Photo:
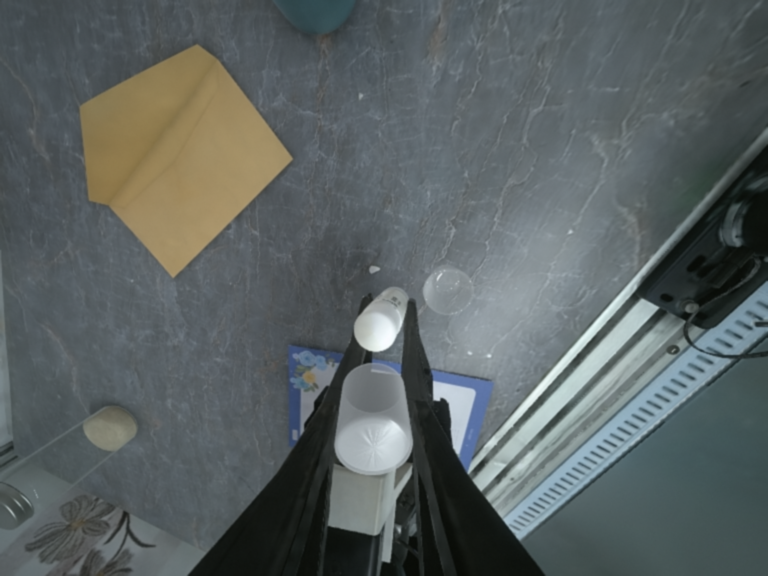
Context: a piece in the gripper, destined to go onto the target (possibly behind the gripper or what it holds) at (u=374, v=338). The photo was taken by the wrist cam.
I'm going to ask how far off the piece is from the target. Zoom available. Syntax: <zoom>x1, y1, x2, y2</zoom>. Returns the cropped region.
<zoom>280, 310, 480, 510</zoom>
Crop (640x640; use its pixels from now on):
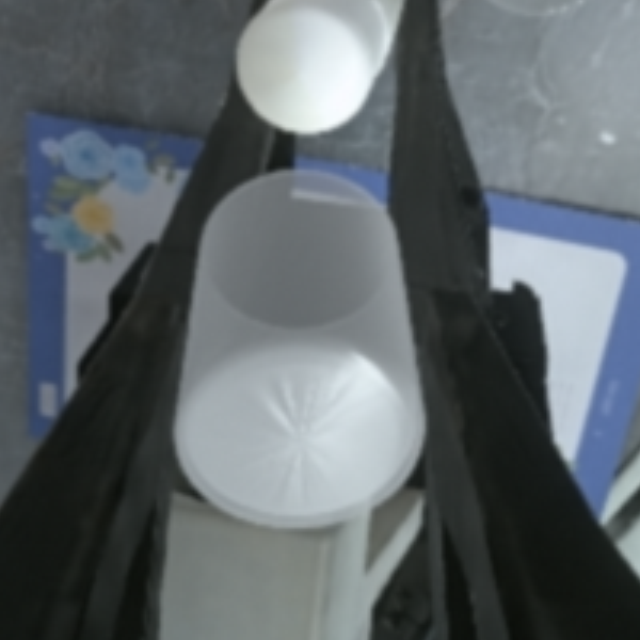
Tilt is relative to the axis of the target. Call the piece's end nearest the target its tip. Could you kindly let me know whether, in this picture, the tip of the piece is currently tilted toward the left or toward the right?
The tip is tilted toward the left.
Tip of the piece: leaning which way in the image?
Left
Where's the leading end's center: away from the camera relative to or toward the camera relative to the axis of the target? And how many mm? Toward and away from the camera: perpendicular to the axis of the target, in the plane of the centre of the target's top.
3 mm away
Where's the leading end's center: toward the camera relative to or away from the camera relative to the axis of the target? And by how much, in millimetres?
3 mm away
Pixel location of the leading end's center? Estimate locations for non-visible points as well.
[299, 253]
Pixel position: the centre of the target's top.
[301, 90]
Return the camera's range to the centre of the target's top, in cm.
14.6 cm
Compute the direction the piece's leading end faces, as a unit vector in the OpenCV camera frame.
[-0.04, -0.32, 0.95]
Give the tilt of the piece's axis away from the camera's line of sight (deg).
39
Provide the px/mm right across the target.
6.1
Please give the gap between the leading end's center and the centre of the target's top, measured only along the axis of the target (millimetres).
33
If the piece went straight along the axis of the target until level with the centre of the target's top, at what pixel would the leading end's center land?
[338, 121]
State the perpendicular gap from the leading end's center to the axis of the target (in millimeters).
8
